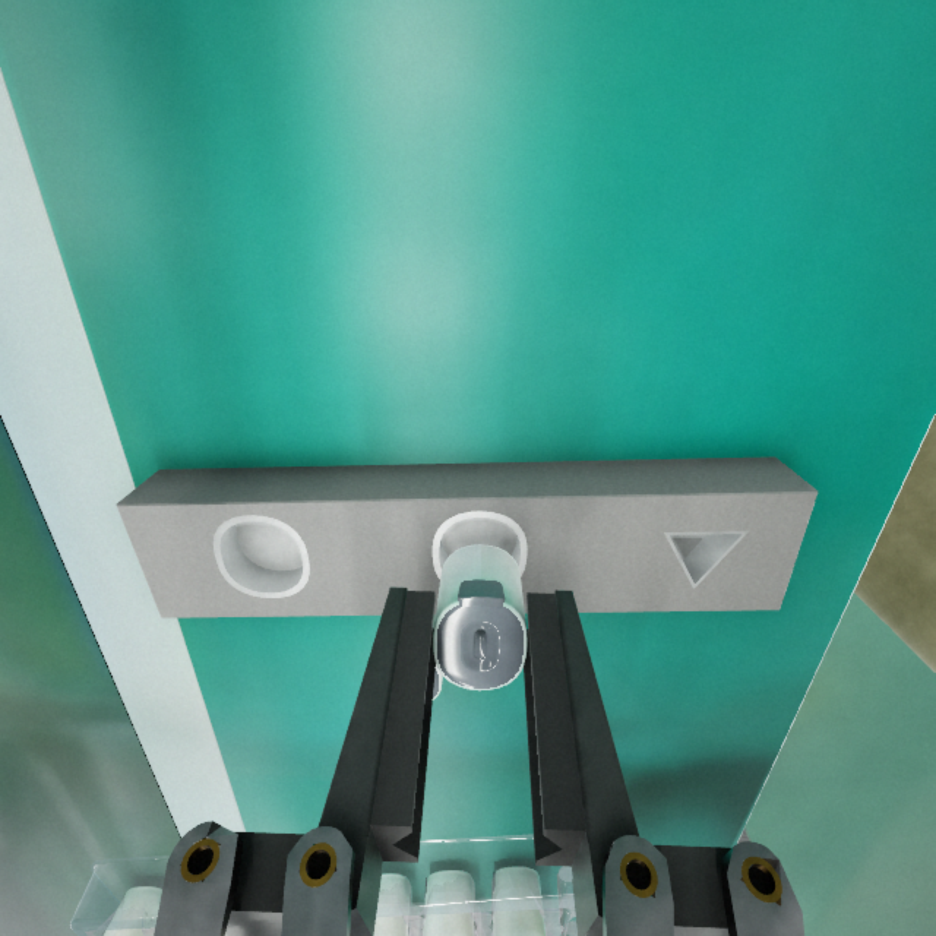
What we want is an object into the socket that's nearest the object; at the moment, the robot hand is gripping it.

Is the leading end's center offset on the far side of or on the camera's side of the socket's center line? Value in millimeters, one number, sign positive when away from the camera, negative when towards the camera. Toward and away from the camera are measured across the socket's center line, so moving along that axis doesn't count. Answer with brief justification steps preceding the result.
Leading end at (480, 585), socket at (479, 555)
Gap along the axis ≈ 10.3 mm
Pushed straight in, it lands at (480, 566)
Its miss has a component of 11.1 px away from the camera
Scale that way ≈ 2.27 px/mm
Offset = 11.1 / 2.27 = 4.9 mm
Answer: 4.9

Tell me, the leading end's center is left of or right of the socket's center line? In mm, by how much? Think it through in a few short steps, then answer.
Leading end at (480, 585), socket at (479, 555)
Gap along the axis ≈ 10.3 mm
Pushed straight in, it lands at (480, 566)
Its miss has a component of 0.4 px right
Scale that way ≈ 2.81 px/mm
Offset = 0.4 / 2.81 = 0.1 mm
Answer: Right, 0.1 mm

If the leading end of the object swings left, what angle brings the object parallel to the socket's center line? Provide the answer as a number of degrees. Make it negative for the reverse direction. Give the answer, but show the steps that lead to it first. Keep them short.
Leading end at (480, 585)
30 mm back along its center line: (480, 635)
If it were straight, that would be at (481, 654)
The difference has a component of 1.1 px left
At about 3.51 px/mm, that's 1.1 / 3.51 = 0.3 mm
Its back end leans asin(0.3 / 30) = 1° that way, so its leading end points right
Answer: 1

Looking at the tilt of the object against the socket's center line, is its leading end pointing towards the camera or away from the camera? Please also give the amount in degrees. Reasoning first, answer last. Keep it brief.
Leading end at (480, 585)
30 mm back along its center line: (480, 635)
If it were straight, that would be at (481, 654)
The difference has a component of 16.5 px towards the camera
At about 2.58 px/mm, that's 16.5 / 2.58 = 6.4 mm
Its back end leans asin(6.4 / 30) = 12° that way, so its leading end points away from the camera
Answer: Away, 12°

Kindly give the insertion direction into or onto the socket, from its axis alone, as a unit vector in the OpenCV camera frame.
[0.01, -0.45, 0.89]

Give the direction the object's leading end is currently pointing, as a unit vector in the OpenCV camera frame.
[0.03, -0.25, 0.97]

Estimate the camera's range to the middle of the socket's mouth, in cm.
18.0 cm

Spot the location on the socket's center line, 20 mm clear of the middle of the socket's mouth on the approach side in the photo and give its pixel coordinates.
(480, 593)

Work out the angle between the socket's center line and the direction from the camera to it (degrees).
37°
